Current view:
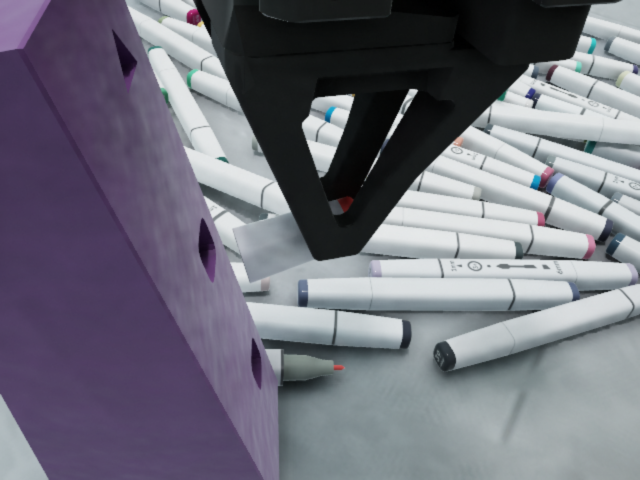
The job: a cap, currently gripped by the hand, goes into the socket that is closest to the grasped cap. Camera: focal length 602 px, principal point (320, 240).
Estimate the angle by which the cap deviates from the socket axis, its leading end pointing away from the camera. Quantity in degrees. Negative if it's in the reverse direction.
-12

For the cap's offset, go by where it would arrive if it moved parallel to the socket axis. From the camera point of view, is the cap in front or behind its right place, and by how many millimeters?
In front, 3 mm

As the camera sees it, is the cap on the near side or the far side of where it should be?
the near side

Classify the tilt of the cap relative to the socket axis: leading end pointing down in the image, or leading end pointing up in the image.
Down

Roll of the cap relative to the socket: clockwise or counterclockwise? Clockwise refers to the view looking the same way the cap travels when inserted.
Counterclockwise

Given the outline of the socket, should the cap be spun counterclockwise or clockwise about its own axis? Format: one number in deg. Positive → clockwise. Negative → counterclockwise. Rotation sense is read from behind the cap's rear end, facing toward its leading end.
+5

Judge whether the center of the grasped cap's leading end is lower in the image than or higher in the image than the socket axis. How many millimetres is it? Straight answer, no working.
Lower, 3 mm

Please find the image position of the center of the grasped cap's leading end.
(240, 256)

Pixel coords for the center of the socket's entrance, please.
(207, 250)

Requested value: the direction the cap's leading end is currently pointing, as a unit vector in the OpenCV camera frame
[-0.94, 0.31, -0.14]

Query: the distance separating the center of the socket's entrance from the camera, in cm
18.6 cm

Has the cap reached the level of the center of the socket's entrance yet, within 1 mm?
No

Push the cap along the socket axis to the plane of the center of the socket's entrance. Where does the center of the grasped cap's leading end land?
(206, 261)
